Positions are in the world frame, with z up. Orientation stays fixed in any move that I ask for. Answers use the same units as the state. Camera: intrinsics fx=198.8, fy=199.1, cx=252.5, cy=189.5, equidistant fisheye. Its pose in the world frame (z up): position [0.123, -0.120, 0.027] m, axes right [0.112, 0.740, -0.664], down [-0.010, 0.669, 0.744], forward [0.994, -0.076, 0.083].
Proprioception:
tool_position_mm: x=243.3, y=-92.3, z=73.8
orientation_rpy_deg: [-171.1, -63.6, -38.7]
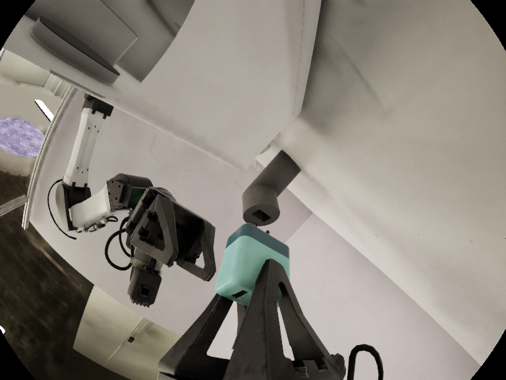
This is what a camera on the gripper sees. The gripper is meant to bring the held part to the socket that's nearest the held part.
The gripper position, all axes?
x=243.3, y=-92.3, z=73.8
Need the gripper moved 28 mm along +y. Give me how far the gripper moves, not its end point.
x=0.0, y=28.0, z=0.0
